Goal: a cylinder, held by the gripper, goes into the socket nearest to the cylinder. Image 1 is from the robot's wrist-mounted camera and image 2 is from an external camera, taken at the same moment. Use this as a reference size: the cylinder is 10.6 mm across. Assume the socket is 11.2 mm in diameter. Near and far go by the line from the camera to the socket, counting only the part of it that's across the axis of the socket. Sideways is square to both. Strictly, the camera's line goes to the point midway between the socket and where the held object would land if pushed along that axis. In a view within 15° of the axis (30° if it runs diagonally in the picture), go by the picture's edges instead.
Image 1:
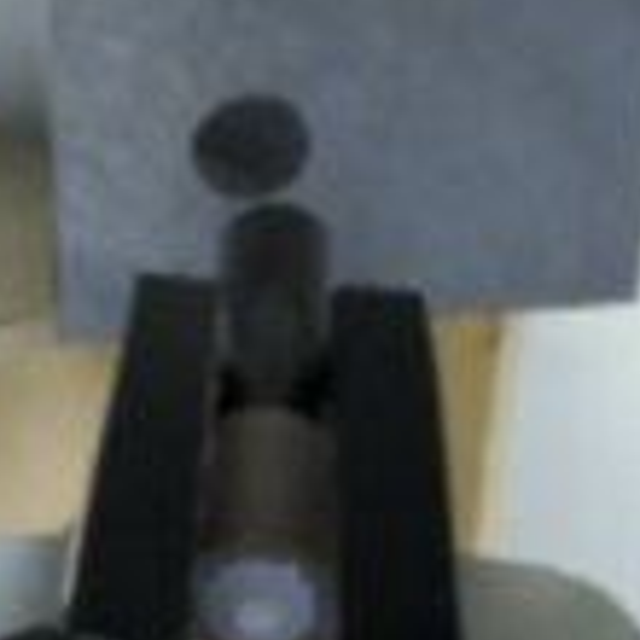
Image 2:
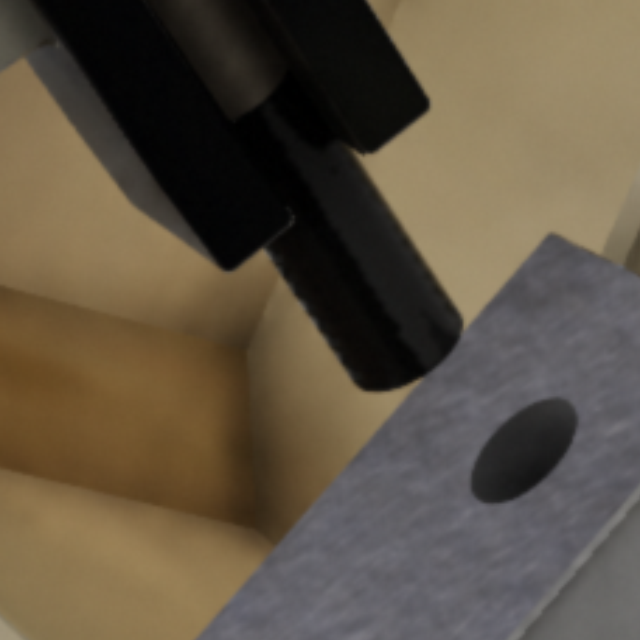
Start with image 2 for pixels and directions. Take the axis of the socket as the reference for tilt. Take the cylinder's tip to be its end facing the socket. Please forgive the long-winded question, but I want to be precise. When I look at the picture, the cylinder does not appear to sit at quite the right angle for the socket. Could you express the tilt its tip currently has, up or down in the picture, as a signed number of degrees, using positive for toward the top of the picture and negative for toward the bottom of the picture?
-10°
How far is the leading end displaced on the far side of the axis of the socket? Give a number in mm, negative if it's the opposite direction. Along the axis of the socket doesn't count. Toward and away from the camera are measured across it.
3.2
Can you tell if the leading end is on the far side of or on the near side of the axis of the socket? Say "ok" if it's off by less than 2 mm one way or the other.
far side
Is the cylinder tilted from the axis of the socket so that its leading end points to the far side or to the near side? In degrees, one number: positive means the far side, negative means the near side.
1
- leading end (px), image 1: [274, 253]
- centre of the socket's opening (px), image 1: [251, 148]
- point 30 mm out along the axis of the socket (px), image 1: [303, 342]
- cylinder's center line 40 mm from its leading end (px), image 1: [260, 568]
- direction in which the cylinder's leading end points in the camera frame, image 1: [0.02, -0.39, 0.92]
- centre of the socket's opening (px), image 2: [523, 450]
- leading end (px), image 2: [408, 350]
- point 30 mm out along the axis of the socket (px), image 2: [297, 226]
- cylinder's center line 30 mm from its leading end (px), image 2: [229, 80]
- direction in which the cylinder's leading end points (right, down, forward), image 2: [0.43, 0.72, 0.55]
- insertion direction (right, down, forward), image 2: [0.57, 0.61, 0.55]
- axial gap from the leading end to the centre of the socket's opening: 12.8 mm
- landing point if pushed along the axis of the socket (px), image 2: [503, 444]
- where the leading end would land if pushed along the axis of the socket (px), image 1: [254, 177]
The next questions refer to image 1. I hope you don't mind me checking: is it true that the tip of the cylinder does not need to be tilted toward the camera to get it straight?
No
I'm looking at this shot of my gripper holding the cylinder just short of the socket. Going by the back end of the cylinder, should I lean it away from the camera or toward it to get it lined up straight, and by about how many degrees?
Away from the camera, 5°
